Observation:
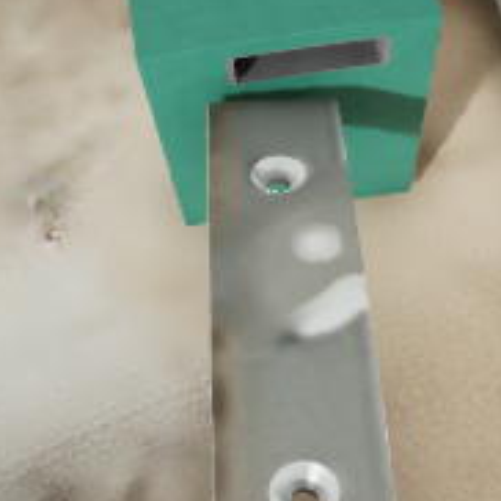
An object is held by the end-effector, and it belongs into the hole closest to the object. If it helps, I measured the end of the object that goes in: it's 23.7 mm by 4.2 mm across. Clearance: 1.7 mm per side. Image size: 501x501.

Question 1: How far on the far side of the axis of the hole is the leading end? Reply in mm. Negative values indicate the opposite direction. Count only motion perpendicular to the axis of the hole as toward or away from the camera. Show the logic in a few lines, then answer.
Leading end at [272, 107], hole at [309, 60]
Gap along the axis ≈ 4.5 mm
Pushed straight in, it lands at [268, 88]
Its miss has a component of 19.9 px further from the camera
Scale that way ≈ 3.16 px/mm
Offset = 19.9 / 3.16 = 6.3 mm
Final answer: 6.3

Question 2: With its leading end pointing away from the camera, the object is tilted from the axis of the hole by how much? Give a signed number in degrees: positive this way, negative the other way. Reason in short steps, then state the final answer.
If it were straight, the object would be seen about 55° from end-on
It's seen about 38° from end-on
Its tail end leans 55 - 38 = 17° nearer to the camera, so its leading end points further from the camera
Final answer: 17

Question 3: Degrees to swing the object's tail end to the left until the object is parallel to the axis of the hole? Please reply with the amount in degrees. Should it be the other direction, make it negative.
-4

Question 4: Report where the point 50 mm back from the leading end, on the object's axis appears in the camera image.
[289, 315]

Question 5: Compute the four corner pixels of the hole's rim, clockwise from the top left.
[232, 58], [385, 38], [382, 63], [236, 83]
